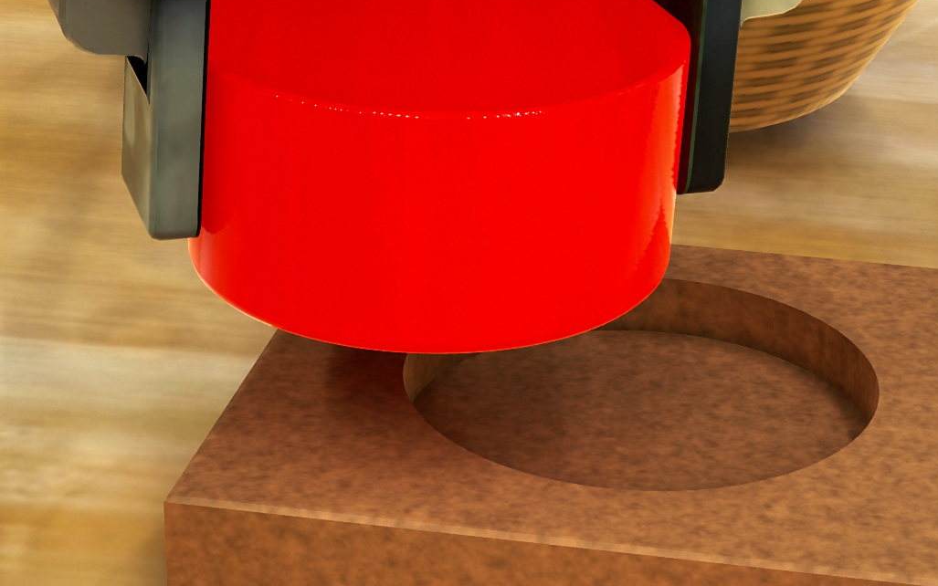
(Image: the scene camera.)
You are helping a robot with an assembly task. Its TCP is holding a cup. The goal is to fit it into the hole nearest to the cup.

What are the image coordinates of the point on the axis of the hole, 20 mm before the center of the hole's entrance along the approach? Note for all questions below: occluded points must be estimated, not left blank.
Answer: (646, 255)

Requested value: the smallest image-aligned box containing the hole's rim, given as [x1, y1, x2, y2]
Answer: [403, 276, 878, 490]

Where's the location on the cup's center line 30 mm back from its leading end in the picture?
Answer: (434, 61)

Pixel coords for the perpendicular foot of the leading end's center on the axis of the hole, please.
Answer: (647, 239)

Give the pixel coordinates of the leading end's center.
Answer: (430, 254)

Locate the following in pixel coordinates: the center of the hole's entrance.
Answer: (641, 373)

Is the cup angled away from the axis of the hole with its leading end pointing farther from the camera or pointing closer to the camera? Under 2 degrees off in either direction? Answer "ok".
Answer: ok

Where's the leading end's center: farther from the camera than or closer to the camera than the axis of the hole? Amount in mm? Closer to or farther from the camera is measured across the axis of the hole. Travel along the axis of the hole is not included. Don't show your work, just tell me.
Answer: closer, 8.0 mm

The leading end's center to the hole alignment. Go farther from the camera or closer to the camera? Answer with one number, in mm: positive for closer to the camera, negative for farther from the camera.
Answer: -8.0

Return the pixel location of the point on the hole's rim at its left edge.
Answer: (402, 367)

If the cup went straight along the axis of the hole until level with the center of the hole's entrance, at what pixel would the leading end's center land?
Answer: (429, 391)

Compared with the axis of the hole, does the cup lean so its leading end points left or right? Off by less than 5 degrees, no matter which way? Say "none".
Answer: none
